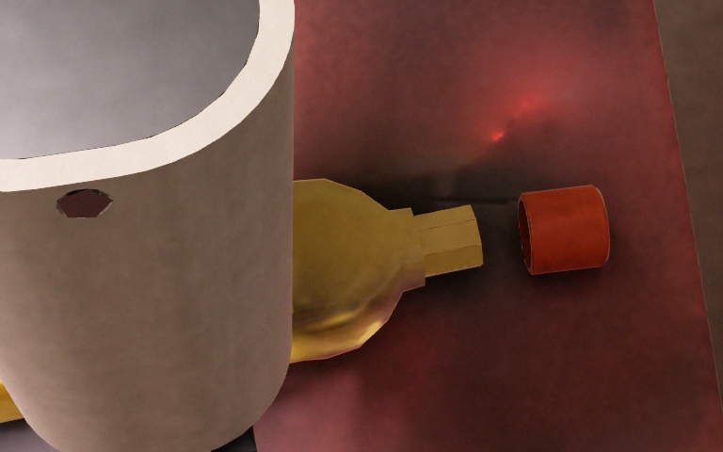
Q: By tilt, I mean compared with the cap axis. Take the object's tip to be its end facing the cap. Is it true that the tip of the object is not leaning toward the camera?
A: Yes

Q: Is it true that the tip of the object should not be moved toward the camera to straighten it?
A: No

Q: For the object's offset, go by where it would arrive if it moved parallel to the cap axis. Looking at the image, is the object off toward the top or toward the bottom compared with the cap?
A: It's off toward the top of the image.

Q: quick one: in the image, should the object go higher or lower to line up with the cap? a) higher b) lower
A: b

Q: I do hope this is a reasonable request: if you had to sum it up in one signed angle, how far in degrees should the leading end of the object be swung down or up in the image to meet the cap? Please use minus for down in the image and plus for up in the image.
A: -4°

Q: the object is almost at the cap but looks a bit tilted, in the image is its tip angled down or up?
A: its tip is angled up.

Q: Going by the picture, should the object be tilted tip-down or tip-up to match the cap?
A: tip-down
